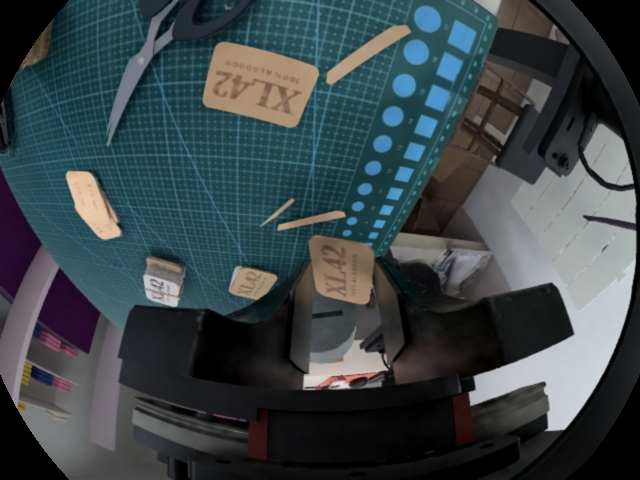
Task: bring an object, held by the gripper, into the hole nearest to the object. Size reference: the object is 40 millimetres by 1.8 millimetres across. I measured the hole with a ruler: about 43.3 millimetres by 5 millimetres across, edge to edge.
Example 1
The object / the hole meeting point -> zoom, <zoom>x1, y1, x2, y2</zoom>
<zoom>270, 210, 430, 370</zoom>
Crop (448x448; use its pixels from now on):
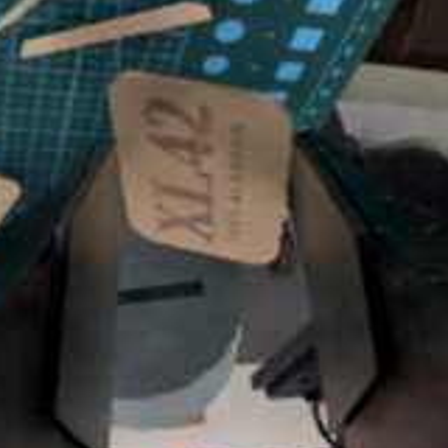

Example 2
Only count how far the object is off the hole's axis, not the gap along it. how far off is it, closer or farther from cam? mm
closer, 4.1 mm

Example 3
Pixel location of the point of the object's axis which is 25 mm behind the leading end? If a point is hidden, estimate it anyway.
(201, 191)

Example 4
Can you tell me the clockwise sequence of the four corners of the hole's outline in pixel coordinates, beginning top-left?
(66, 295), (202, 280), (204, 294), (66, 310)

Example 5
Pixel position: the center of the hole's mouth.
(135, 295)

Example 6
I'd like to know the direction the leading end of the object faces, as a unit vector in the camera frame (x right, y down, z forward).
[0.09, 0.74, 0.66]

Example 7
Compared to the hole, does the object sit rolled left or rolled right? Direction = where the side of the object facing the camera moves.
Left

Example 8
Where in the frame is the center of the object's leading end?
(203, 250)

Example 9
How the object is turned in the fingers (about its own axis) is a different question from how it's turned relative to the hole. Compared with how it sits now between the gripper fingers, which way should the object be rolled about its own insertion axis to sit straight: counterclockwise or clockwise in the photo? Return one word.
counterclockwise

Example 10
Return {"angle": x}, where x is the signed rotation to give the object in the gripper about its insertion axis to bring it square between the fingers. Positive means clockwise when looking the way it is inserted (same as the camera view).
{"angle": -19.3}

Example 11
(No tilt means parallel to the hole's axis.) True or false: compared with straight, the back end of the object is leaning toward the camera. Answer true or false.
false

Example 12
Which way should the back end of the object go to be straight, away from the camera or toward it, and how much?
Toward the camera, 6.6 degrees.

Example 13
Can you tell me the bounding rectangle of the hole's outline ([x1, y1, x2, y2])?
[66, 280, 204, 310]
